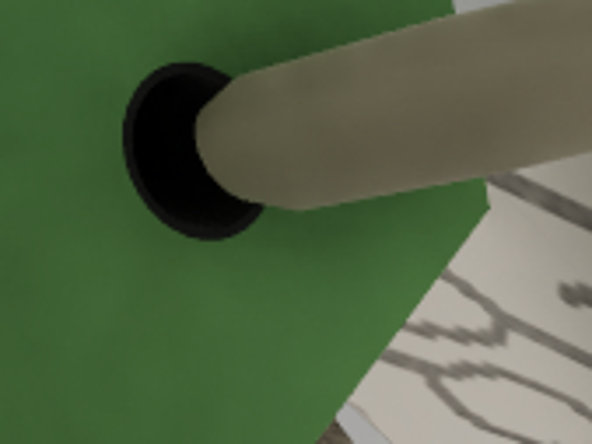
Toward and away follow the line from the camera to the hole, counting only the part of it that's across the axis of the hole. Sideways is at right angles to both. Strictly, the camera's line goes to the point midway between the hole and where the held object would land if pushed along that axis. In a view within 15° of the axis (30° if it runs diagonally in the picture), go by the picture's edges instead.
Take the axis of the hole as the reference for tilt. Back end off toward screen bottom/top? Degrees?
Toward screen top, 17°
